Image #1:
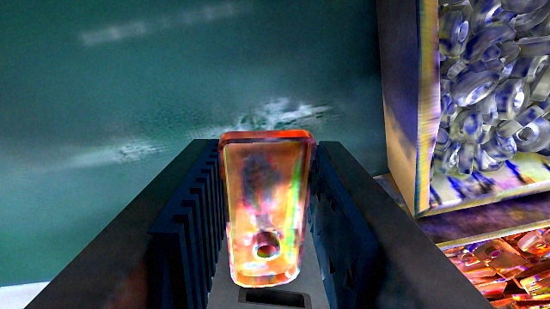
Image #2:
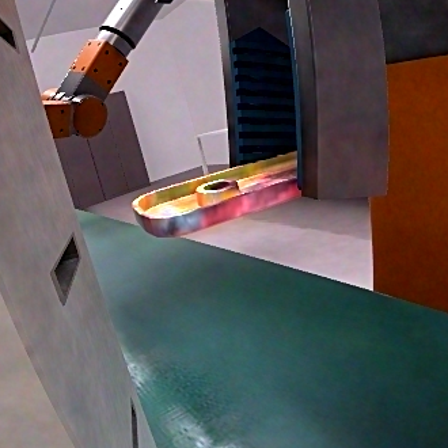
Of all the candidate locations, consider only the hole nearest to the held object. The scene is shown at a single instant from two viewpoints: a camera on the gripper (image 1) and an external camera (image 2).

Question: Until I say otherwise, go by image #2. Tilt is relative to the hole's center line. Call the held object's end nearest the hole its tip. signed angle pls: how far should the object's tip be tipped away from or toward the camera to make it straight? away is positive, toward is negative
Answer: +10°
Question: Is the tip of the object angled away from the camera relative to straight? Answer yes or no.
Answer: no
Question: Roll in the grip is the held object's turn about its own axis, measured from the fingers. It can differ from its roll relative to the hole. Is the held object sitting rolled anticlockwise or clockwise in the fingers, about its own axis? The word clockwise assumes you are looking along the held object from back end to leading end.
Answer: Anticlockwise
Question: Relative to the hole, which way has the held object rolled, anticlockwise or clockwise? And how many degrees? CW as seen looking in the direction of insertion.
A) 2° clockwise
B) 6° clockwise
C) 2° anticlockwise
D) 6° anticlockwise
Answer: D
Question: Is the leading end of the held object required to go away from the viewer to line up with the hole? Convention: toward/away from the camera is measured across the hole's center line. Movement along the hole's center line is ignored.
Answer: No
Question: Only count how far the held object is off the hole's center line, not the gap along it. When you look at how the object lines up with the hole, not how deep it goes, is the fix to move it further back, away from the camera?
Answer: No
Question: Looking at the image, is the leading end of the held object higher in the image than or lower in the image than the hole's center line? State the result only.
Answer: Higher
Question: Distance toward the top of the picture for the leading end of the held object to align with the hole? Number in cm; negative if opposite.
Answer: -0.48
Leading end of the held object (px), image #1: (265, 280)
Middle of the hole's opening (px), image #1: (275, 297)
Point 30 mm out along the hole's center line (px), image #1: (292, 253)
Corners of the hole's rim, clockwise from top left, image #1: (246, 287), (303, 294), (304, 307), (245, 301)
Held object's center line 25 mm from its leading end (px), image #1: (266, 235)
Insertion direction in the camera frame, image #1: [-0.20, 0.82, 0.53]
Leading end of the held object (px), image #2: (139, 220)
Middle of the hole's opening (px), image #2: (69, 263)
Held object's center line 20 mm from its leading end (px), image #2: (218, 195)
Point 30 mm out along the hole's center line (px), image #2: (207, 225)
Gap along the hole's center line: 1.65 cm
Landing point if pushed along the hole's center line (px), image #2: (69, 240)
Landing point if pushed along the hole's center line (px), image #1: (257, 303)
